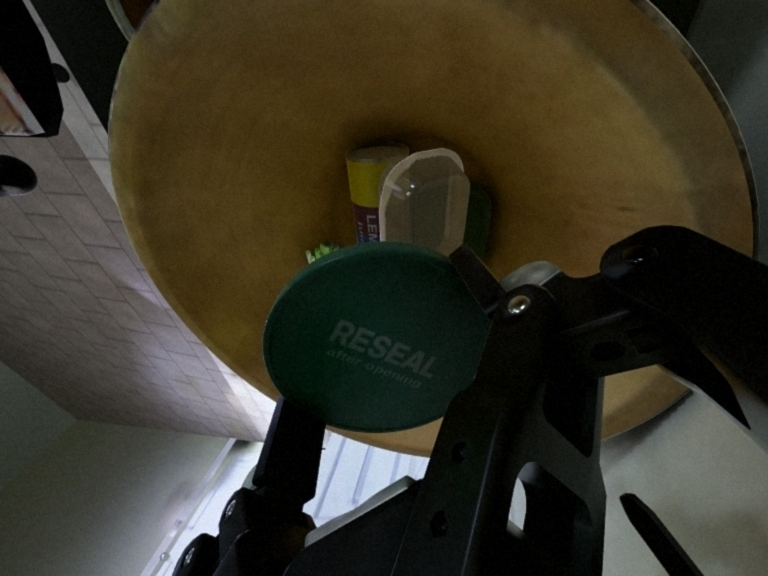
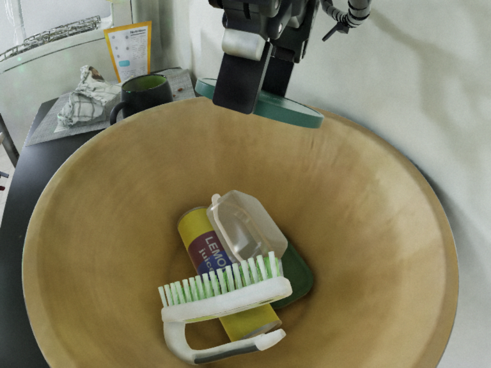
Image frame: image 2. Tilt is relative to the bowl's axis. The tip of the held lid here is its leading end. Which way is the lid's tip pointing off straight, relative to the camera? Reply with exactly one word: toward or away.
toward

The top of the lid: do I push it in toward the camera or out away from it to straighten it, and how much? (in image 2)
In toward the camera, 18 degrees

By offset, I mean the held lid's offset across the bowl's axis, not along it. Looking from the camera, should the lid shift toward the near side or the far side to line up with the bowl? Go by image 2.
Near side

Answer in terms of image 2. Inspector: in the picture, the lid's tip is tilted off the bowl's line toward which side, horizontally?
Left
